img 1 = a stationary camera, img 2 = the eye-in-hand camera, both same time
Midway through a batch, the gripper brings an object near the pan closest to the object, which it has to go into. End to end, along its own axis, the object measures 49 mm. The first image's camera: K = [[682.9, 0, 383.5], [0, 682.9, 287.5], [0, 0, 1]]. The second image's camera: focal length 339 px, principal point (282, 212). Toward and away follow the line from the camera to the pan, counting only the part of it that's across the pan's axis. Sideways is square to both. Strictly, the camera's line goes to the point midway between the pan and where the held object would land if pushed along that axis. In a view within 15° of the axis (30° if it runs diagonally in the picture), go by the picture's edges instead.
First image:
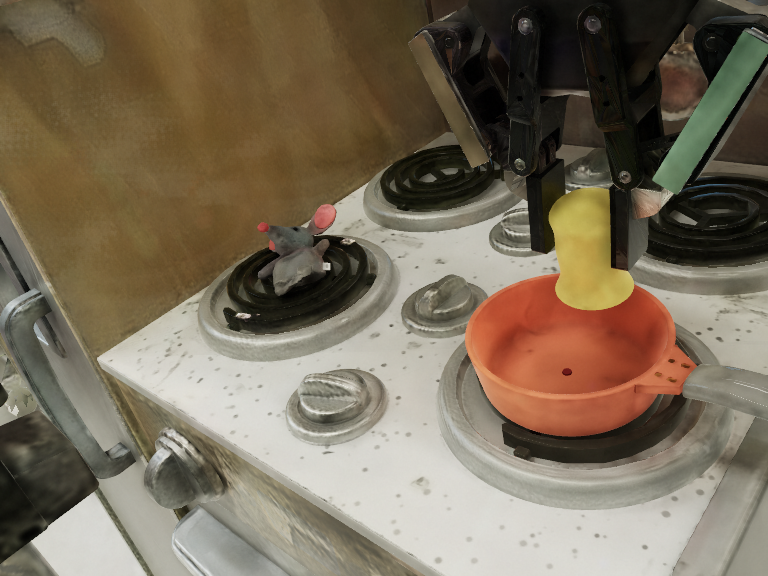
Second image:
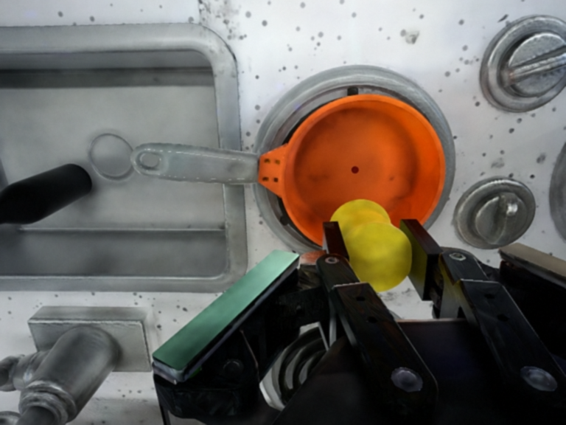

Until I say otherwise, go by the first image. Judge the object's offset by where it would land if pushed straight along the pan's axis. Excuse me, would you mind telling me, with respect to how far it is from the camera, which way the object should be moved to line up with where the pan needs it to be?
Nearer the camera
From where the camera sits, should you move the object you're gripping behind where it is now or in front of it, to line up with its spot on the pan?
In front
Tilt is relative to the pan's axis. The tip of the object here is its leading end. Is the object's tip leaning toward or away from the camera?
It's leaning away from the camera.
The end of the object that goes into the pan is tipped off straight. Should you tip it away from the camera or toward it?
toward
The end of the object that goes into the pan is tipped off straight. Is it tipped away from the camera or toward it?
away
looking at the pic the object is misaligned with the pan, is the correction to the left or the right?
to the left
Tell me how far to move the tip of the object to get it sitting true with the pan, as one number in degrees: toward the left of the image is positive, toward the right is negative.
2°
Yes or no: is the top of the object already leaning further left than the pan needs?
yes
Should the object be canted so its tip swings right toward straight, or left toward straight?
Left
